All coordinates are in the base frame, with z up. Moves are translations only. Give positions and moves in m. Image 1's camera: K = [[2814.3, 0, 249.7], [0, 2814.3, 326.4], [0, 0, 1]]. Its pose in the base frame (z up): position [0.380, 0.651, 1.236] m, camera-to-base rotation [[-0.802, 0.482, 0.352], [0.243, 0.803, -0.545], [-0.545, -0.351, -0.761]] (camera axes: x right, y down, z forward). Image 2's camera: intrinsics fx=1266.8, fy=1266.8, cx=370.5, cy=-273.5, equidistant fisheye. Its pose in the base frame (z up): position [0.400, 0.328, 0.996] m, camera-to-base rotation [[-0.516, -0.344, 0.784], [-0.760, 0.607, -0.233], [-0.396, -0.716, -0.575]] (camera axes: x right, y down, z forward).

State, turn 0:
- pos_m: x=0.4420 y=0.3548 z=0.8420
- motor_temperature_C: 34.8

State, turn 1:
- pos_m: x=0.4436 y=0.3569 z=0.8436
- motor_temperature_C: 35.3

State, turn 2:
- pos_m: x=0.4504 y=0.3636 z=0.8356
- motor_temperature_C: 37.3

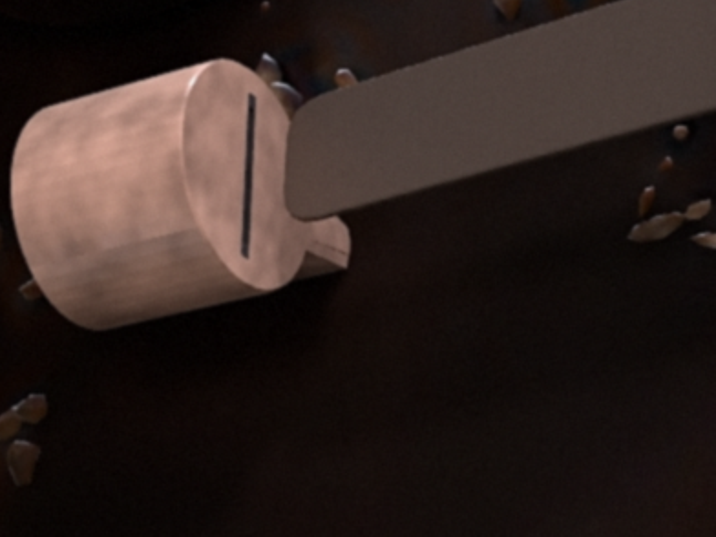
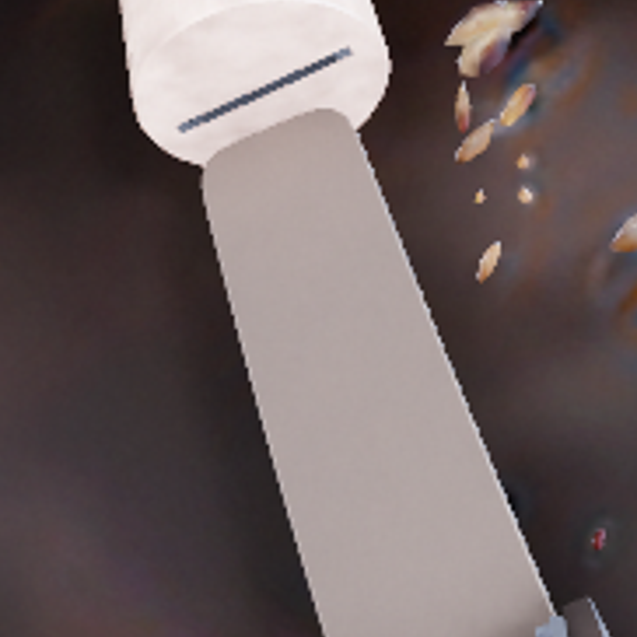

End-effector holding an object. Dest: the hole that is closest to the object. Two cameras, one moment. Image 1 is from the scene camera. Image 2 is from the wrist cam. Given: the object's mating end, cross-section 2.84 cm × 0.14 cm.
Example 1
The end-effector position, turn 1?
x=0.4436 y=0.3569 z=0.8436
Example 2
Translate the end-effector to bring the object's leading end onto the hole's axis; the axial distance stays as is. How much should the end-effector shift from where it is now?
x=-0.0002 y=-0.0005 z=-0.0005
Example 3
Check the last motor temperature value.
37.3 C
